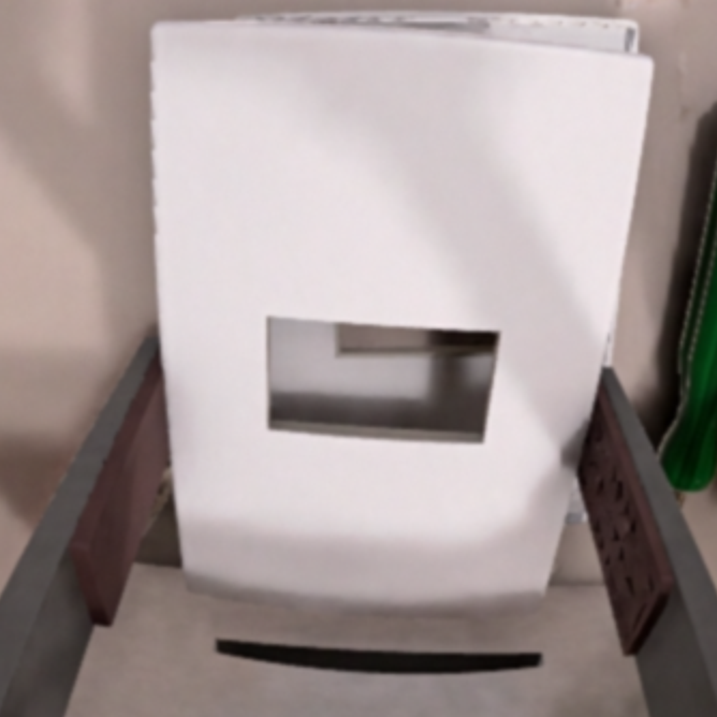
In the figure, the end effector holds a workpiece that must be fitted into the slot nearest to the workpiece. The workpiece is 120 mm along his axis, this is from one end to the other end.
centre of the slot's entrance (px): (378, 662)
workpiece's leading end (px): (362, 608)
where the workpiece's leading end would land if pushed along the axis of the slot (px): (359, 667)
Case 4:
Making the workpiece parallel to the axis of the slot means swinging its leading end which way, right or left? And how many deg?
1° right
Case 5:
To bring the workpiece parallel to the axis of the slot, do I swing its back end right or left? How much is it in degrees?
1° left
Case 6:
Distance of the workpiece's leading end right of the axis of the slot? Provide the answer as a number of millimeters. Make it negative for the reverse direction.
-4.6
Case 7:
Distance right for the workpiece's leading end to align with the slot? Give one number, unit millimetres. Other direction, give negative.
+4.6
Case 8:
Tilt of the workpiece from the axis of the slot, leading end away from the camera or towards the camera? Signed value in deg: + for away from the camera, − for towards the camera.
+3
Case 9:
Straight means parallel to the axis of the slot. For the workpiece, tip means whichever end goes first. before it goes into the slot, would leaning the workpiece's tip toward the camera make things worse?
no
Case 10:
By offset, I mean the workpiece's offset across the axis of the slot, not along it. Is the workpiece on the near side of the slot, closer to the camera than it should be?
Yes
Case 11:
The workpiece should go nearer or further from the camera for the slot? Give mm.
Further, 2.1 mm.
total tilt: 3°
